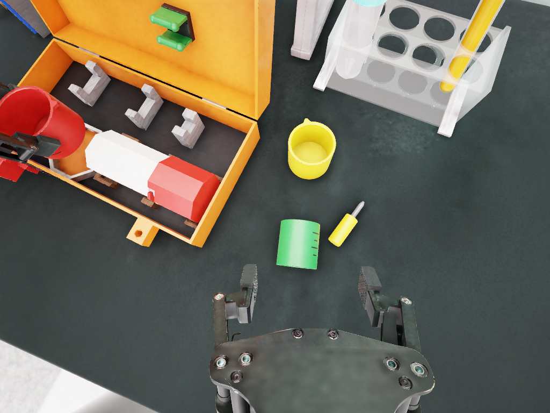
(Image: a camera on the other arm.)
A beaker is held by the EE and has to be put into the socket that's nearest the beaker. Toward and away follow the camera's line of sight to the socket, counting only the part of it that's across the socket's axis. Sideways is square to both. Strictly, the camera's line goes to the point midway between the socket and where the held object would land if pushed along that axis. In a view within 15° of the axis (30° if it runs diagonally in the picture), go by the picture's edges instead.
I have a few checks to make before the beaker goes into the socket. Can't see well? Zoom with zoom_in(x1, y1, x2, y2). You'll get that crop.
zoom_in(0, 70, 140, 210)
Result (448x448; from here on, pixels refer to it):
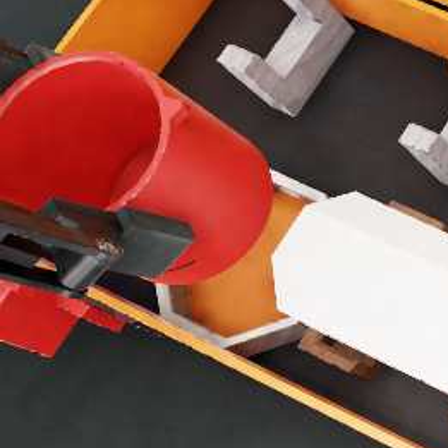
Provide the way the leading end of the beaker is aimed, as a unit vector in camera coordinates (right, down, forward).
[0.04, 0.20, 0.98]
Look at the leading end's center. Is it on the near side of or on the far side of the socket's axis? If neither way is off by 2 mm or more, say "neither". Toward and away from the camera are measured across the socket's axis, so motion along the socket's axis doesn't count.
Near side
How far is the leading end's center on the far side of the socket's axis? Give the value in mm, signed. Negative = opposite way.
-3.1
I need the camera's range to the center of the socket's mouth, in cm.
40.2 cm
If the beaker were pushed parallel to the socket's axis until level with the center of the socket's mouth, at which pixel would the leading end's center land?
(259, 246)
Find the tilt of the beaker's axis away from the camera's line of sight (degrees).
46°
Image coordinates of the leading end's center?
(191, 205)
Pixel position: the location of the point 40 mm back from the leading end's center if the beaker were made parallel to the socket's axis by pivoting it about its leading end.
(80, 137)
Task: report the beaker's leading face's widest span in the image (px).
176 px
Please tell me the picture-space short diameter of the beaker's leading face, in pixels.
144 px
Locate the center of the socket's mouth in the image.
(243, 255)
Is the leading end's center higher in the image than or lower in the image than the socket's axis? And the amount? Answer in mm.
Higher, 5.5 mm
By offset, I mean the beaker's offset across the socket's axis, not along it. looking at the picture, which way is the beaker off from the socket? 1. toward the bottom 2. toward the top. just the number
2
